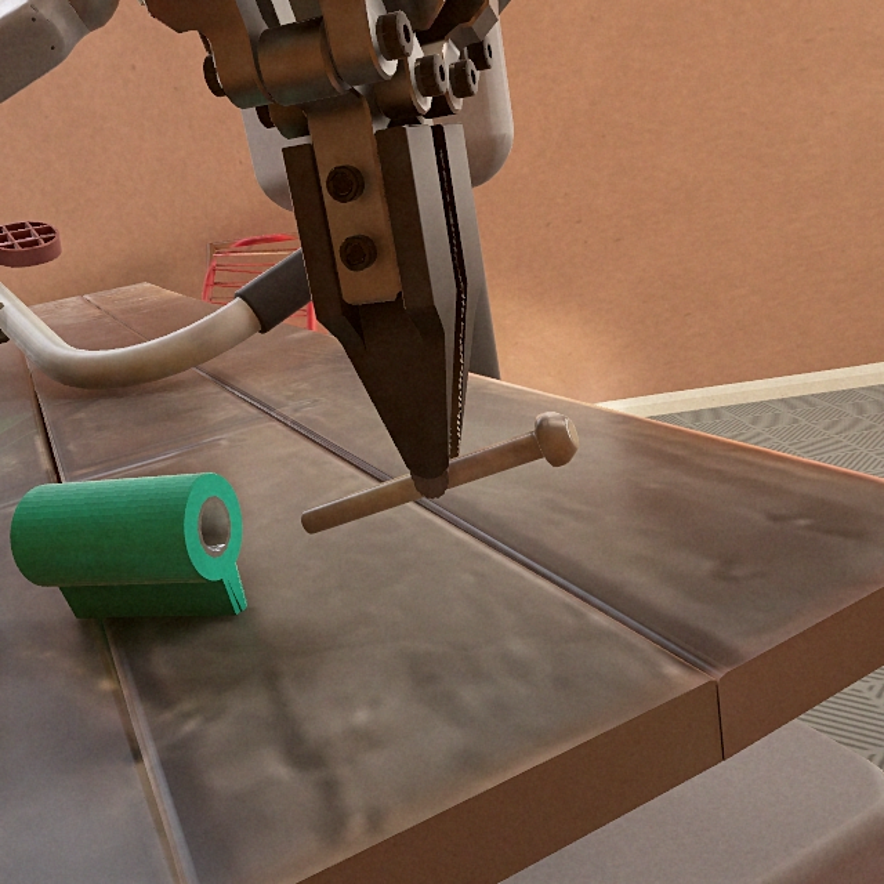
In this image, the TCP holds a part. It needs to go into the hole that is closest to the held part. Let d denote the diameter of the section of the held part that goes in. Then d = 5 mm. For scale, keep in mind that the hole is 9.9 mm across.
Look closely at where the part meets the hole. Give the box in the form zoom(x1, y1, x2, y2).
zoom(150, 340, 510, 700)
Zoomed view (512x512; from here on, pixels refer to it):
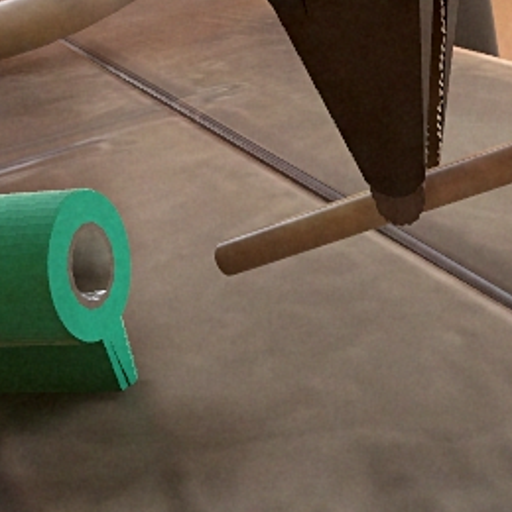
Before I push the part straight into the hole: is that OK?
No. Tilt the part's rear end 13° down in the image and 7° away from the camera, pivoting on its leading end. Then slide it straight in.
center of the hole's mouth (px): (91, 265)
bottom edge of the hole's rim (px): (92, 301)
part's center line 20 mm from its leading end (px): (352, 216)
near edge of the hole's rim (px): (71, 266)
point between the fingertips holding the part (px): (412, 227)
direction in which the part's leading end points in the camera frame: [-0.87, 0.31, 0.38]
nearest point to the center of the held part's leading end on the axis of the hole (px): (224, 258)
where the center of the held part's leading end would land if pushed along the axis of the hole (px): (90, 266)
